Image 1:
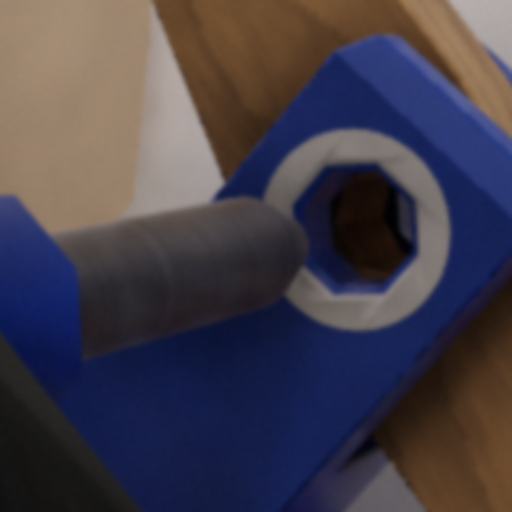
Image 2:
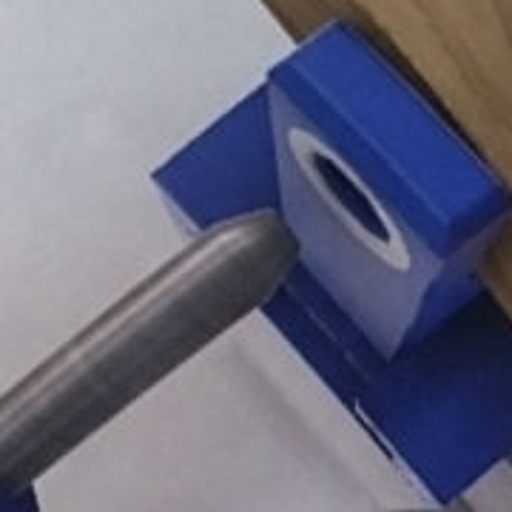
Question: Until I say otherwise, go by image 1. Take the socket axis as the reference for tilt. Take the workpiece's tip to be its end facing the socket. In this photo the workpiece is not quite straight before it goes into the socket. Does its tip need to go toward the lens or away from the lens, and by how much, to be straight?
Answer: Away from the lens, 8°
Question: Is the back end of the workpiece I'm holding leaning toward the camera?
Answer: No.
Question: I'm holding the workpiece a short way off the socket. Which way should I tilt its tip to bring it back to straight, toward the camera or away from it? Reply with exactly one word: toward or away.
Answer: away
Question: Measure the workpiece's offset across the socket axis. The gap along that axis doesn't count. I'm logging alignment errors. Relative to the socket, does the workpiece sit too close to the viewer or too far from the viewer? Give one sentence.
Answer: It sits too far from the viewer.
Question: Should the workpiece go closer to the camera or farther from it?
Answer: Closer
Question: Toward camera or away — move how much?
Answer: 3.8 mm toward the camera.
